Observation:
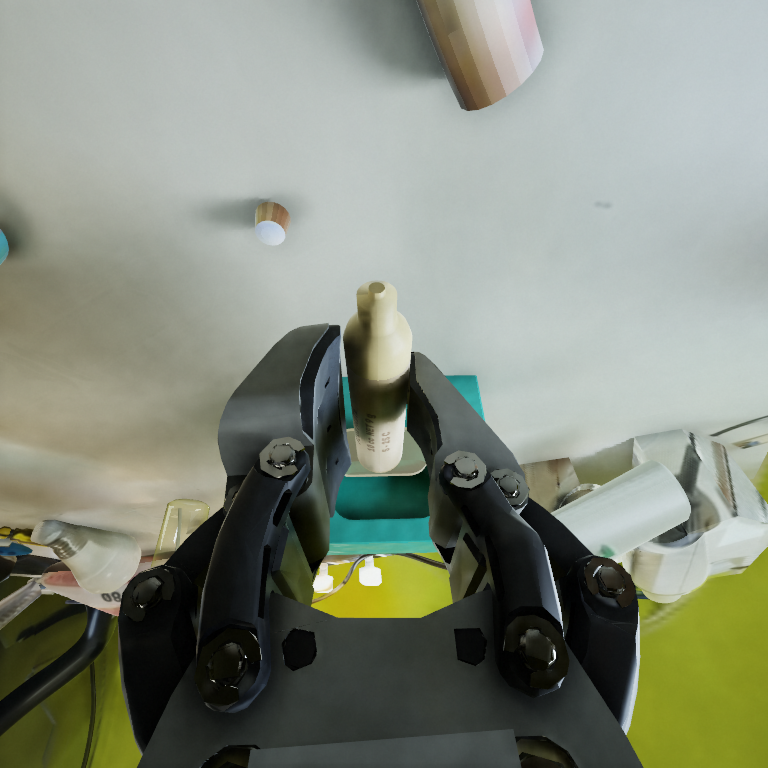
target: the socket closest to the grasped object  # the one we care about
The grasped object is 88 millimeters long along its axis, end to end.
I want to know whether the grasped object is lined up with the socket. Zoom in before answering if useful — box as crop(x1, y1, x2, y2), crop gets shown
crop(180, 210, 540, 570)
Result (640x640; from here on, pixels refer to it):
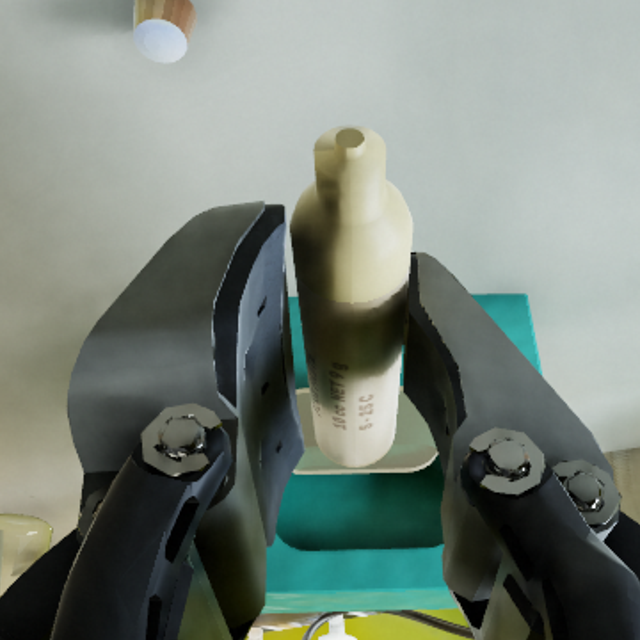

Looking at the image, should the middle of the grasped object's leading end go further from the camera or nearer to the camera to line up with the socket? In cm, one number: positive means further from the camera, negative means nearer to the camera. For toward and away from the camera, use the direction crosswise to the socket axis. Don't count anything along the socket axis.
-1.49

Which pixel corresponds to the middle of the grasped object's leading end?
(355, 431)

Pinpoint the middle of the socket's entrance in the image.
(366, 495)

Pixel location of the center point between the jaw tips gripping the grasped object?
(351, 260)

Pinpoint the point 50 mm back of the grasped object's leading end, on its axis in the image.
(352, 306)

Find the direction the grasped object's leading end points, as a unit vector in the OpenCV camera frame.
[0.00, 0.57, 0.82]

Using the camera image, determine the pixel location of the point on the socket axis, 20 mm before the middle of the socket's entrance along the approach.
(367, 459)

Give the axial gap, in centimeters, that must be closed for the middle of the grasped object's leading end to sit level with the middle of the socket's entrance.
0.10 cm

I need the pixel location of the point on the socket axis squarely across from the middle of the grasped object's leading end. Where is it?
(366, 493)

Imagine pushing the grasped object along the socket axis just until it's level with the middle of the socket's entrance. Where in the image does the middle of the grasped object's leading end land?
(355, 432)
